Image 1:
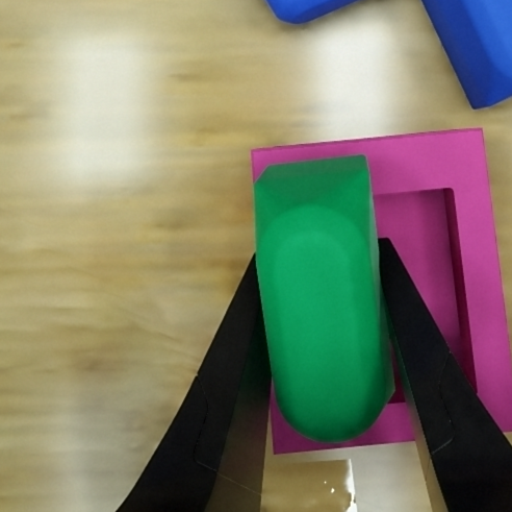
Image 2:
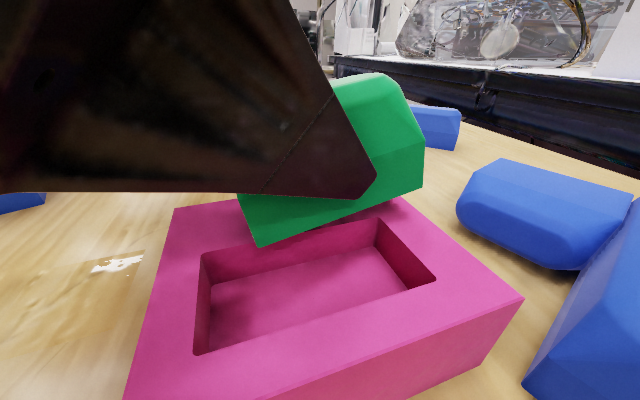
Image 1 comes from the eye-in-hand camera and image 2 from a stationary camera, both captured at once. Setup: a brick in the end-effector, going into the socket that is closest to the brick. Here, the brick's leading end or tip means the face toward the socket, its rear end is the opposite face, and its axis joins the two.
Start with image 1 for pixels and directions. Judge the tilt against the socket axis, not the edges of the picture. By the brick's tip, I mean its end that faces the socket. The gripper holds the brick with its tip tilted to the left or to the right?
The tip is tilted to the right.
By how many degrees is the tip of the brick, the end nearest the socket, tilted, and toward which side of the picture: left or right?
4° to the right
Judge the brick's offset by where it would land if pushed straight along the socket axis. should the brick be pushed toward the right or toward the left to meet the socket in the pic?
toward the right
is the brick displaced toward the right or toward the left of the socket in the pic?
toward the left
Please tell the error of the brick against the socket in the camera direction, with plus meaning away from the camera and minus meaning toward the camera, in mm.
-20 mm
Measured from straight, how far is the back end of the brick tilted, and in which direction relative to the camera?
10°, away from the camera
